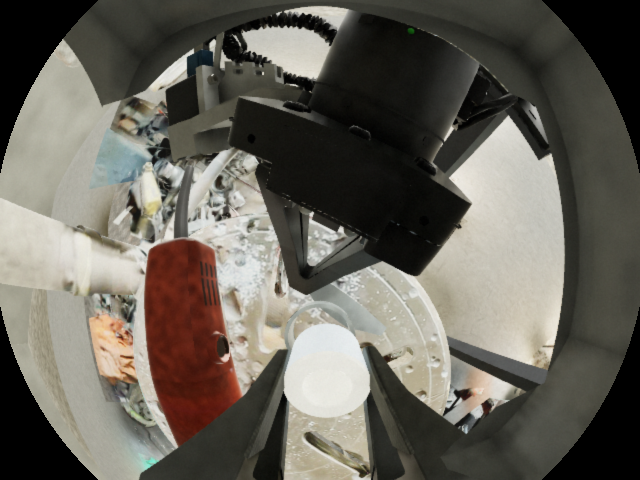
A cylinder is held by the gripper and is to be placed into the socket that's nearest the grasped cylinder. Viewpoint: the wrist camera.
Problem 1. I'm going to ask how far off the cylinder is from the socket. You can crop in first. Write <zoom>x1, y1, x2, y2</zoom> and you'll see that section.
<zoom>270, 260, 430, 420</zoom>
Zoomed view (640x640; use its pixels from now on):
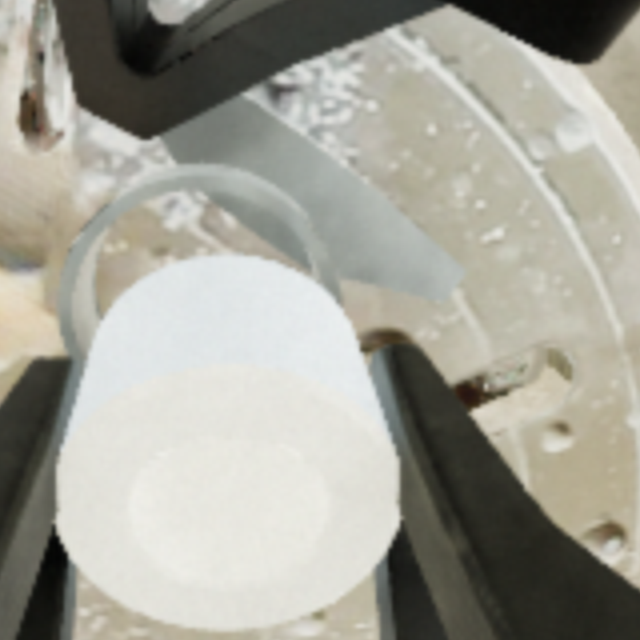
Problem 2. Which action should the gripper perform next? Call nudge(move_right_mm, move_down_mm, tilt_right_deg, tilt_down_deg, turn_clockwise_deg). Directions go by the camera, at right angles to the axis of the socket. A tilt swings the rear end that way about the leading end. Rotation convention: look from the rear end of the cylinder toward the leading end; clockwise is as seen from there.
nudge(-3.7, -5.9, -1, -11, 0)
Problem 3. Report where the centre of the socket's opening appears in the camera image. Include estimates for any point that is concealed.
(198, 313)
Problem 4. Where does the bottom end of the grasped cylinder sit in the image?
(224, 371)
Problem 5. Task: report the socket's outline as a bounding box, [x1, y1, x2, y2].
[73, 189, 324, 428]
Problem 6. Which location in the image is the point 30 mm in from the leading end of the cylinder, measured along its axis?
(228, 505)
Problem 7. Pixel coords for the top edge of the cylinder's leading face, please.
(225, 250)
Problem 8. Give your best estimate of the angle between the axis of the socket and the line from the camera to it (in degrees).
13 degrees
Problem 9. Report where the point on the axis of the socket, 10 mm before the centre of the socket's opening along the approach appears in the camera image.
(195, 330)
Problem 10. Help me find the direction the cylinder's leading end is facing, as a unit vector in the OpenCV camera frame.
[0.01, 0.01, 1.00]
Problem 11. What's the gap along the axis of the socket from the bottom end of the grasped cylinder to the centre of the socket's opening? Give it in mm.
Can't tell exactly when looking along the axis: probably 3 to 17 mm. A side view would help.
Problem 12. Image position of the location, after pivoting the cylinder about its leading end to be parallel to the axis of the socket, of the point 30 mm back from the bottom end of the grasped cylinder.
(222, 456)
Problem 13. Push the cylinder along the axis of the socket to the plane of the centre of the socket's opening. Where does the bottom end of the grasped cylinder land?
(225, 353)
